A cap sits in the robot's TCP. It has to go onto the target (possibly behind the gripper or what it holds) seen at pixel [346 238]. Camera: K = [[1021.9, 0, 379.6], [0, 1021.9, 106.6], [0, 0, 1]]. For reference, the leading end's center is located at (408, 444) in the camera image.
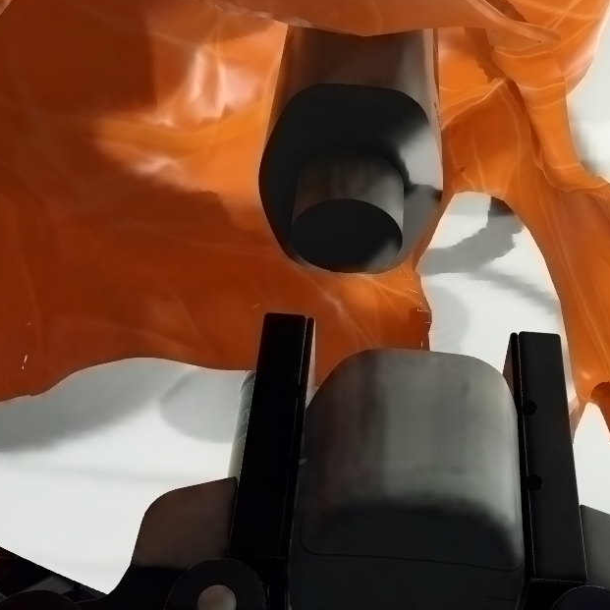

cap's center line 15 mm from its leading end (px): (405, 548)
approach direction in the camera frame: [0.04, -0.65, 0.76]
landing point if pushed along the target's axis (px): (410, 268)

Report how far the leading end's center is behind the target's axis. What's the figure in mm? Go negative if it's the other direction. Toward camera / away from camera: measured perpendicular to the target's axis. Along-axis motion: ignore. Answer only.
6.7

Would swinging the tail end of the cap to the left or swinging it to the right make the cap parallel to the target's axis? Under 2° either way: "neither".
neither

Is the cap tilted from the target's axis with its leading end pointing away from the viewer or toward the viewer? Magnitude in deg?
0°

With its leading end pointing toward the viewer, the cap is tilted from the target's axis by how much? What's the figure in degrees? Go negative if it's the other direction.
0

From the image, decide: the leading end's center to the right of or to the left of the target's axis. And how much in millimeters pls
10.8 mm right
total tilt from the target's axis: 1°
